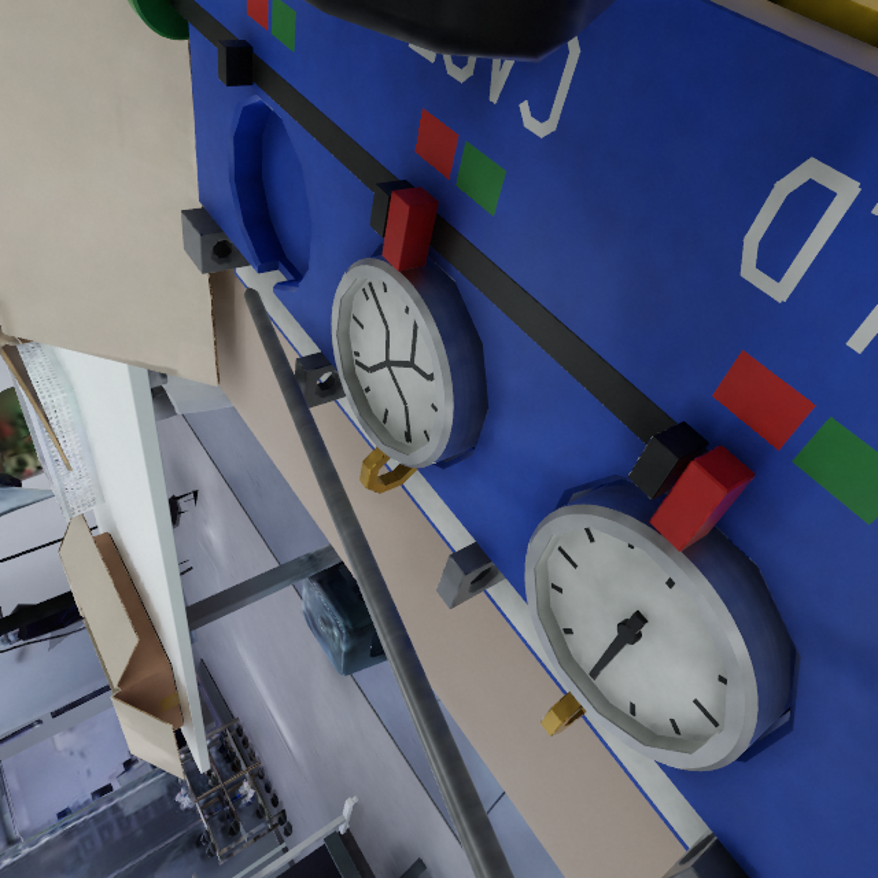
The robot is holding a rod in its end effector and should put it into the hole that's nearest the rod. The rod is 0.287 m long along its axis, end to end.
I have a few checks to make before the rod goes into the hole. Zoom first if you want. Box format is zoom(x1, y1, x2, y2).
zoom(170, 220, 320, 370)
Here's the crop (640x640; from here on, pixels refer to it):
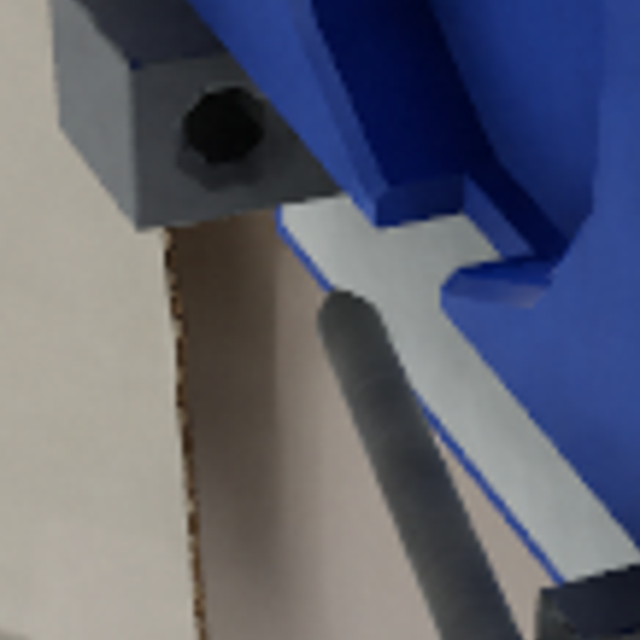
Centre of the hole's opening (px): [232, 135]
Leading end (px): [337, 297]
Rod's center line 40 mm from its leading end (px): [442, 546]
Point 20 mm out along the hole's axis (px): [344, 275]
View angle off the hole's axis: 38.5°
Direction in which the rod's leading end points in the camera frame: [-0.38, -0.59, 0.71]
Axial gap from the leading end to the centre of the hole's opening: 12 mm
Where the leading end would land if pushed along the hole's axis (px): [270, 212]
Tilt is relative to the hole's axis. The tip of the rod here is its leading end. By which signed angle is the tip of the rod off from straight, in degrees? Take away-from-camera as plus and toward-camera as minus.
+16.4°
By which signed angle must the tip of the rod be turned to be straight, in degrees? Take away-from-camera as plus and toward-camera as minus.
-16.4°
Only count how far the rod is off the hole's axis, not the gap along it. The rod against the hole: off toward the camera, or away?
away
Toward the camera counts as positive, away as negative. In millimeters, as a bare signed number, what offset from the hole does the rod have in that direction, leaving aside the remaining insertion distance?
-8
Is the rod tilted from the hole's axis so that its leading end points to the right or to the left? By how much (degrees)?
Right, 7.0°
